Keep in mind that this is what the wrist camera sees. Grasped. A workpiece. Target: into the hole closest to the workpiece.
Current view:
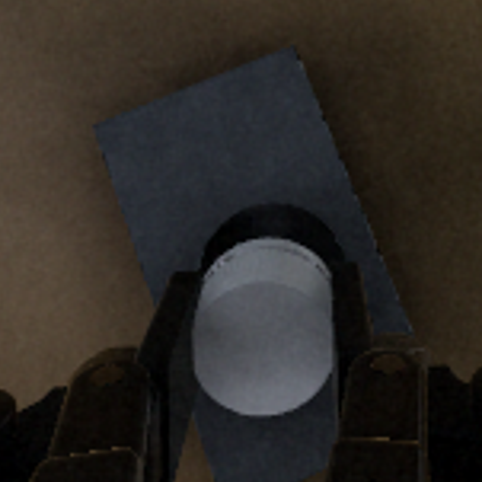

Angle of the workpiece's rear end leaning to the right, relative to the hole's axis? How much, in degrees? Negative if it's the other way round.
-3

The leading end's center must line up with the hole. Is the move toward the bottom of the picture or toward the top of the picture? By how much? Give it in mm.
3.4 mm up

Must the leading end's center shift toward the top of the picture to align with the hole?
Yes

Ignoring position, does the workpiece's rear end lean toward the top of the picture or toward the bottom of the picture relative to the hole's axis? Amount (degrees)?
21 degrees down

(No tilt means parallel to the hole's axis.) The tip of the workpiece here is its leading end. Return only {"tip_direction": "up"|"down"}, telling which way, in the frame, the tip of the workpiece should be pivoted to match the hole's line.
{"tip_direction": "down"}
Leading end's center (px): (268, 303)
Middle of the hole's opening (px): (272, 283)
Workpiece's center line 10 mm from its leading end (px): (265, 329)
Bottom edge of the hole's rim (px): (270, 369)
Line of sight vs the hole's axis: 8 degrees
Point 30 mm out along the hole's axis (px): (272, 306)
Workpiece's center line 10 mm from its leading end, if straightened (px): (268, 312)
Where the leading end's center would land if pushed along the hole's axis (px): (268, 299)
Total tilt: 21 degrees
